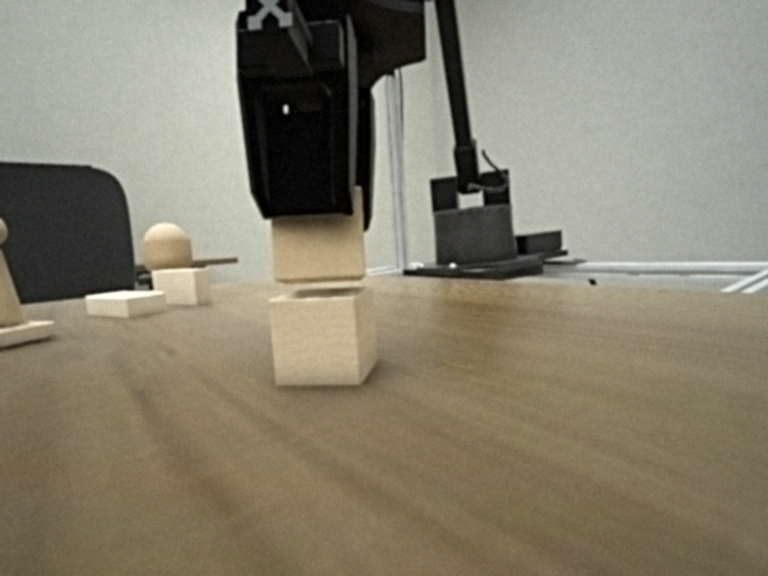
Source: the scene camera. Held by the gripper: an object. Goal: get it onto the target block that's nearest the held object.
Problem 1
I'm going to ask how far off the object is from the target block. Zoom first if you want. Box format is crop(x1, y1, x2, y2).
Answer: crop(190, 150, 410, 370)
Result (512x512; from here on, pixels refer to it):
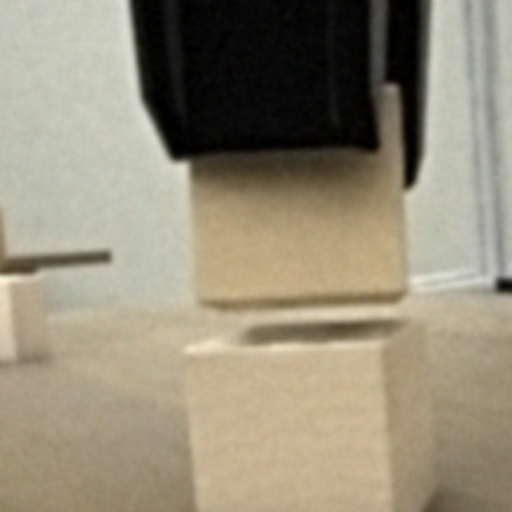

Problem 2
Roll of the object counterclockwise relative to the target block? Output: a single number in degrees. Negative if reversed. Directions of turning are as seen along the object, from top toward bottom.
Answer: 16

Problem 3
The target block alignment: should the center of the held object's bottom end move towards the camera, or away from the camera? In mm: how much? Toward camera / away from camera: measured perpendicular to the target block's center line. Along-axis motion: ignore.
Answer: Can't tell exactly from this view: somewhere between 6 mm towards and 7 mm away. I'd look again from closer, or from another side.

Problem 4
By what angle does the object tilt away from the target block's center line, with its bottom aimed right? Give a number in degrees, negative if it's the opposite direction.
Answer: -2

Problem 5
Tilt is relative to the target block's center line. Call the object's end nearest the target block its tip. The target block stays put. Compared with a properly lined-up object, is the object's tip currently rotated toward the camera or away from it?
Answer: The tip is rotated 7° toward the camera.

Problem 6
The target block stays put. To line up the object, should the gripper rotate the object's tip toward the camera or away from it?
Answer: Rotate the tip 7° away from the camera.

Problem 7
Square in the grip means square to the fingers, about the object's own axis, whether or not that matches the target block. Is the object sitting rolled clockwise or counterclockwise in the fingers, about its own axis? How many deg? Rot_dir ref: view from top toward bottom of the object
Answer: Counterclockwise, 12 degrees
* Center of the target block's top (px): (312, 331)
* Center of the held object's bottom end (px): (307, 304)
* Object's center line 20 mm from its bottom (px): (301, 167)
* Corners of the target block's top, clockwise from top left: (179, 349), (255, 324), (426, 316), (383, 341)
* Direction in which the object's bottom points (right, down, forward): [0.05, 1.00, -0.02]
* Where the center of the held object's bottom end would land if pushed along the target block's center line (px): (310, 332)
